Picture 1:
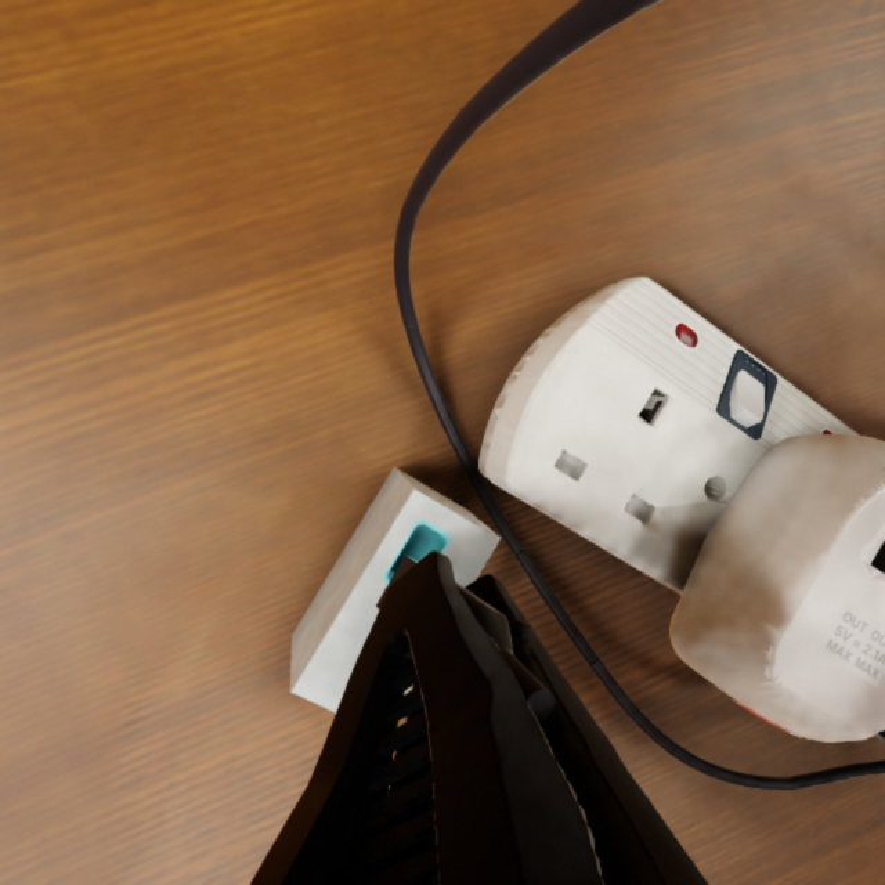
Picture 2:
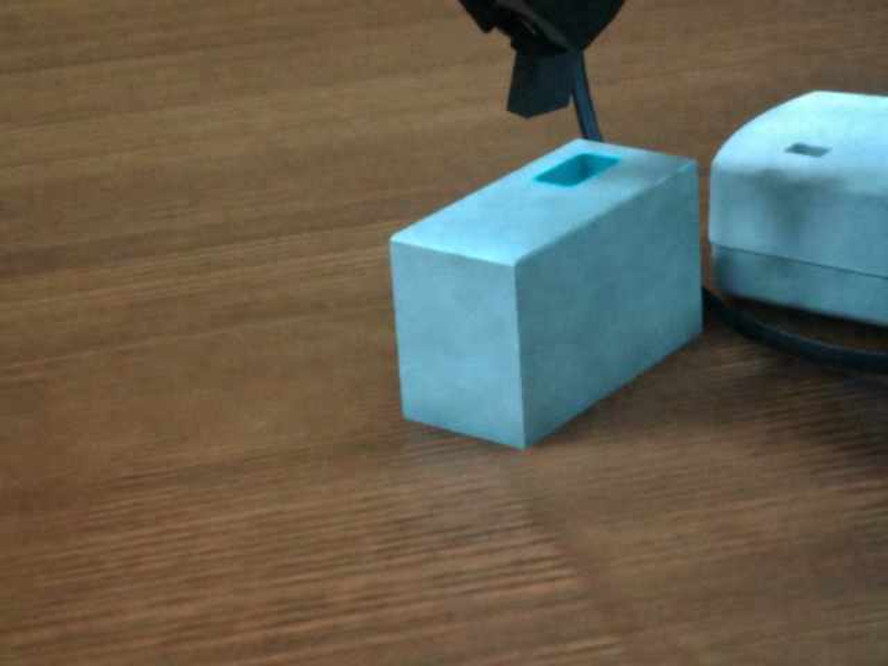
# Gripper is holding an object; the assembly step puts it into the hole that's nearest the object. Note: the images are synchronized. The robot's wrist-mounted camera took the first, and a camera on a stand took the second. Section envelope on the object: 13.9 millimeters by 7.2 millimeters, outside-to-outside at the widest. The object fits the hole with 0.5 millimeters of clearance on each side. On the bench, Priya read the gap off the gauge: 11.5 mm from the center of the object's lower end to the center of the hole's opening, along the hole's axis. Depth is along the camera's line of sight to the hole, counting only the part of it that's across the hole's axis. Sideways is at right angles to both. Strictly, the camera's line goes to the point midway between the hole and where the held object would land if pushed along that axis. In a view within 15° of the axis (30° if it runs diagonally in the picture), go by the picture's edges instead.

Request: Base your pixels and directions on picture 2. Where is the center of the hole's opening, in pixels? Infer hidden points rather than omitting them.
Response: [577, 169]
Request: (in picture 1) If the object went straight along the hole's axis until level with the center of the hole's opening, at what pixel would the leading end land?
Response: [391, 567]
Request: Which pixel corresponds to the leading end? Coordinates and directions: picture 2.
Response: [537, 108]
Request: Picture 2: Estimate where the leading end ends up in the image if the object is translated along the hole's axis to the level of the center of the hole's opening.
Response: [541, 174]
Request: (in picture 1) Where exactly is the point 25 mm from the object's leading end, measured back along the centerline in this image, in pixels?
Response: [452, 630]
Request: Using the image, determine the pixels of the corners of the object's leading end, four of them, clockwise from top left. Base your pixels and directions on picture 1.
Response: [405, 554], [422, 563], [392, 615], [375, 606]
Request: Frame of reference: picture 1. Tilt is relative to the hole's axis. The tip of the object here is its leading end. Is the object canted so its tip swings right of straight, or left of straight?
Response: Left
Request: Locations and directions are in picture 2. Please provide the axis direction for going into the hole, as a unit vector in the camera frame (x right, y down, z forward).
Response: [0.07, 0.92, 0.39]
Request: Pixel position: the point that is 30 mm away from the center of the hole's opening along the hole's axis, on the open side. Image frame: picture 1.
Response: [447, 607]
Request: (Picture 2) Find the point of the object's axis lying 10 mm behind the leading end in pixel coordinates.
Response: [547, 50]
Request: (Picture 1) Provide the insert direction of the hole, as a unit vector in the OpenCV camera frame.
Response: [-0.22, -0.11, 0.97]
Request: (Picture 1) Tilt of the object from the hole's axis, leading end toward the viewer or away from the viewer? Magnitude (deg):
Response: 6.2° toward
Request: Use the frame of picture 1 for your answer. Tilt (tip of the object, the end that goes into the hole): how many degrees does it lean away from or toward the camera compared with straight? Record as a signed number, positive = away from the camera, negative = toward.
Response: -6.2°
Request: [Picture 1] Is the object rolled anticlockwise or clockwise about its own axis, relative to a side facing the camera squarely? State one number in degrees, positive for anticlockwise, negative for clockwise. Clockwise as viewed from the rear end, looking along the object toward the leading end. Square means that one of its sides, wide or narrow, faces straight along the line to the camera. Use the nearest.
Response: 10.8
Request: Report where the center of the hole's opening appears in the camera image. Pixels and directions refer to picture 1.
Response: [417, 558]
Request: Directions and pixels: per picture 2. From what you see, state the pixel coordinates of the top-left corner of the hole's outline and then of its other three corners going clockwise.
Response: [531, 179], [581, 152], [622, 159], [572, 187]
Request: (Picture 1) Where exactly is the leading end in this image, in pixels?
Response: [398, 584]
